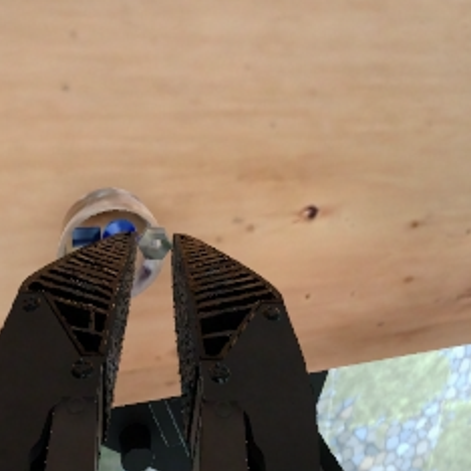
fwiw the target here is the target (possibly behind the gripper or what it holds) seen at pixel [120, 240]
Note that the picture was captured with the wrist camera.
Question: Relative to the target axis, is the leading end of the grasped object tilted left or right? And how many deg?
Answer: Can't tell exactly from this view: somewhere between 8 deg left and 31 deg right. A closer look or another angle would help.
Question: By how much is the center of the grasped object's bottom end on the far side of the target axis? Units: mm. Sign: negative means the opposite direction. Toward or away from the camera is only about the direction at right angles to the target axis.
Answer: -4.5
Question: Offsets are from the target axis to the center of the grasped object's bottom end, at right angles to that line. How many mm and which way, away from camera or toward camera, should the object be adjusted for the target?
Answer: 4.5 mm away from the camera.
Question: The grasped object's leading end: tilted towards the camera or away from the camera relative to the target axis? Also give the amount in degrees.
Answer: Can't tell exactly from this view: somewhere between 24 deg towards and 15 deg away. A closer look or another angle would help.
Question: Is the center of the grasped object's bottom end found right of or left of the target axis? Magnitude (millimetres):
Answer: 13.3 mm right
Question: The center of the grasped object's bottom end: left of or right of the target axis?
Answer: right
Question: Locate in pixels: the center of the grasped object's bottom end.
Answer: [154, 240]
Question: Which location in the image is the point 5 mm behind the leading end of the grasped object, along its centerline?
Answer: [154, 246]
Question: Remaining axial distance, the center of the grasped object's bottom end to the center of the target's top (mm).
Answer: 20.4 mm
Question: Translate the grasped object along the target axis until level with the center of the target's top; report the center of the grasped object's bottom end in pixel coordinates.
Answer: [147, 221]
